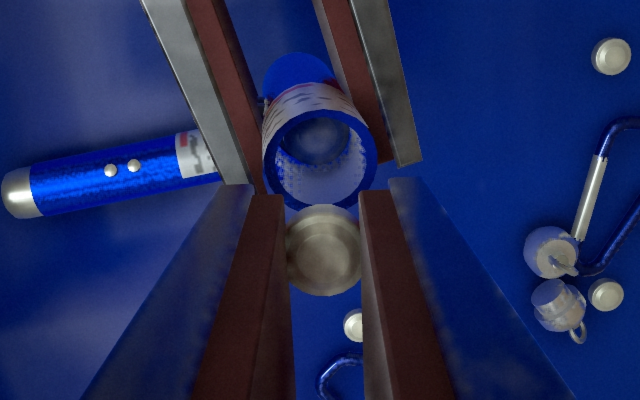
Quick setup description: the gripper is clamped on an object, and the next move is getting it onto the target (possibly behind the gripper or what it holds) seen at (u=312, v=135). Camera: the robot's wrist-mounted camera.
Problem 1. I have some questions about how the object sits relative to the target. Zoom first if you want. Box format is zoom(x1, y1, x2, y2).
zoom(180, 20, 510, 350)
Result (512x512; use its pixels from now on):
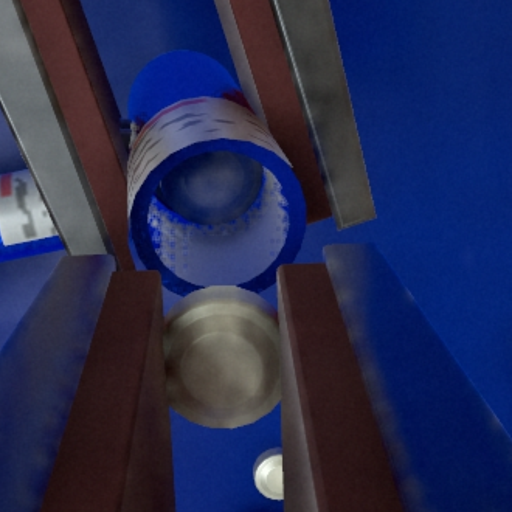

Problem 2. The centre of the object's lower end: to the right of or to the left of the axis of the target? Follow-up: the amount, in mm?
0.0 mm

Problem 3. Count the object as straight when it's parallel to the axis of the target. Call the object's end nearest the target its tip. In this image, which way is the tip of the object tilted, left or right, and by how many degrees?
Right, 4 degrees

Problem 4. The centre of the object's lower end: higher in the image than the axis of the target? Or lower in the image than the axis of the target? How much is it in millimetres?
lower, 6.0 mm

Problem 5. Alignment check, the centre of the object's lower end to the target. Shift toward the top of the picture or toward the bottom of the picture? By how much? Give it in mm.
up, 6.0 mm

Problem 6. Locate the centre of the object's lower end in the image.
x=222, y=348

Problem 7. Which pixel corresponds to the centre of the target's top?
x=205, y=178

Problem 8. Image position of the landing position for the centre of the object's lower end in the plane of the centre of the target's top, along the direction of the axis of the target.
x=205, y=246
